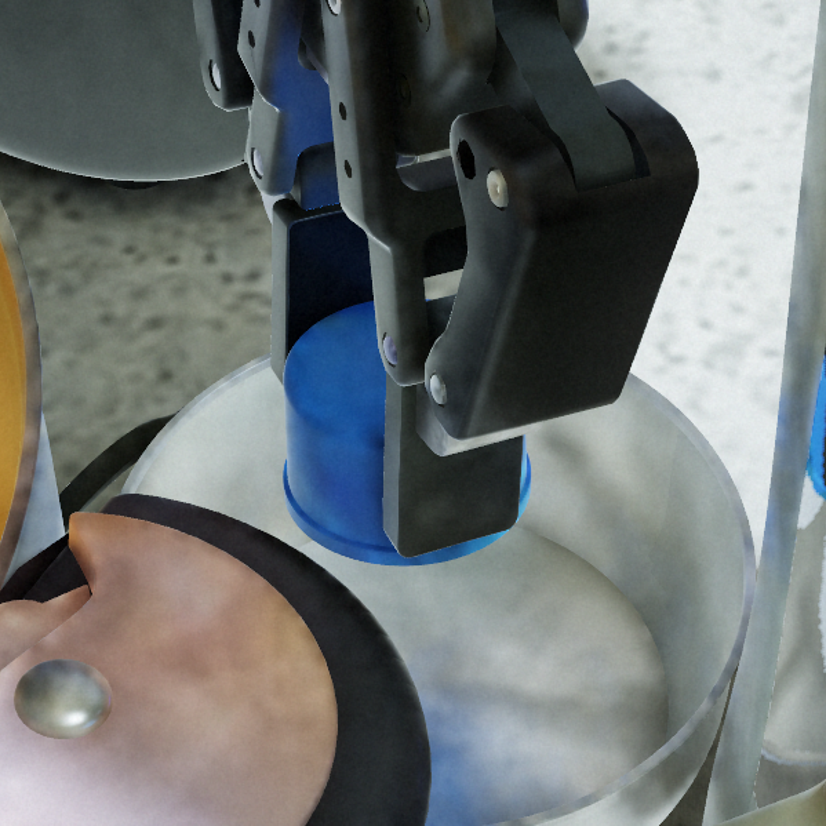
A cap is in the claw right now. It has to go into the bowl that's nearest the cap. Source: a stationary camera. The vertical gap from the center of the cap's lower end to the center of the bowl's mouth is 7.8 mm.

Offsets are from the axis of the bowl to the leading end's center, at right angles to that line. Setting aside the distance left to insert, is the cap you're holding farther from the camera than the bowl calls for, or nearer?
Farther

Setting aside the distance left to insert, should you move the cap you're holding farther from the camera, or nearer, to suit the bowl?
Nearer

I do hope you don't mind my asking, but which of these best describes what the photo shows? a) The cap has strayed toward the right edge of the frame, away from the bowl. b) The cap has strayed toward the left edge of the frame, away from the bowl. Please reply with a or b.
b

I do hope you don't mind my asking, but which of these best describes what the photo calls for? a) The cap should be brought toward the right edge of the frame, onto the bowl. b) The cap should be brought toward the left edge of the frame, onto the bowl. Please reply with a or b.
a

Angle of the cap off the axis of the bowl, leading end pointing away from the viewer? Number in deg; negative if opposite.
-10
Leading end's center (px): (407, 485)
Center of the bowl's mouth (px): (427, 559)
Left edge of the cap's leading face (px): (283, 489)
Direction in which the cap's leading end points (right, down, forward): [0.04, 0.80, 0.60]
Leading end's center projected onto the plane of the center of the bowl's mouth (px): (407, 513)
